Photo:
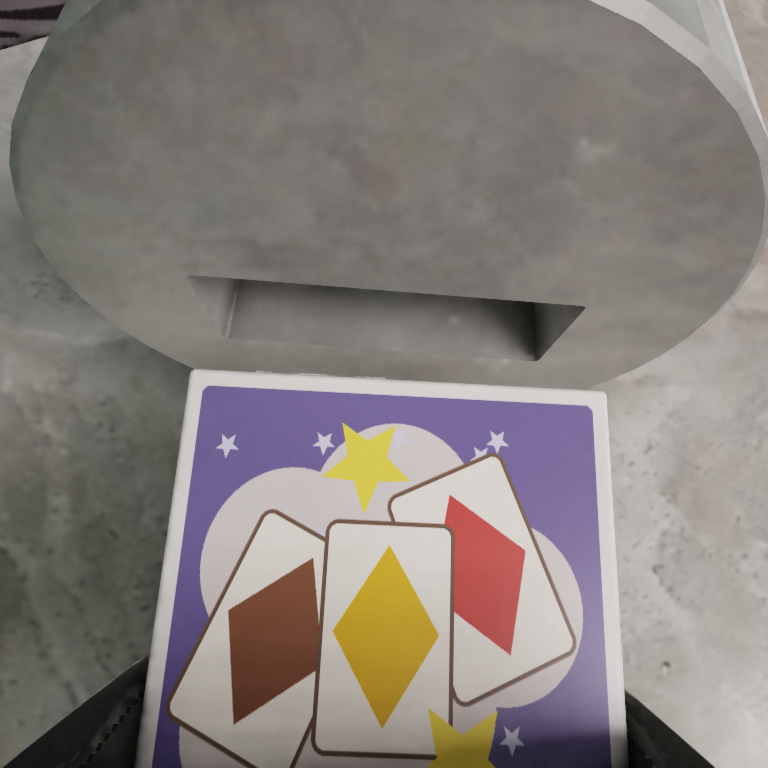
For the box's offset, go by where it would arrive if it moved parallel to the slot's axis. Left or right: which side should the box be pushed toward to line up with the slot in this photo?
left
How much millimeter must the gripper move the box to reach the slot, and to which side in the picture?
2.5 mm to the left
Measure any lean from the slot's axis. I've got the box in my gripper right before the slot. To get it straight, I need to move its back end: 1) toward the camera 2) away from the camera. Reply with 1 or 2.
1
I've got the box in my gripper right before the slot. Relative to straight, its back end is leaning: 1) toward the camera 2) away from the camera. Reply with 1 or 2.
2
